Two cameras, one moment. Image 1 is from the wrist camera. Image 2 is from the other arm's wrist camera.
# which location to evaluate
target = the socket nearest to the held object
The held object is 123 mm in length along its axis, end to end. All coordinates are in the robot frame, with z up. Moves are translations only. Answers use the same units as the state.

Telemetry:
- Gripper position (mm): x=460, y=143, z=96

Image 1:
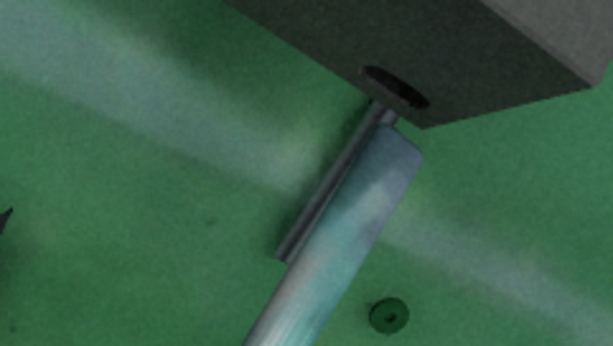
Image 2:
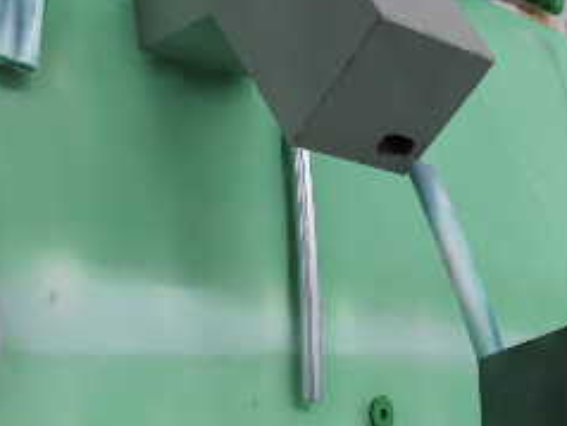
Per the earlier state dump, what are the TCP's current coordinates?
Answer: x=460, y=143, z=96
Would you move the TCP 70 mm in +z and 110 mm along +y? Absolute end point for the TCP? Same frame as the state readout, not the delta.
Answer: x=460, y=253, z=166
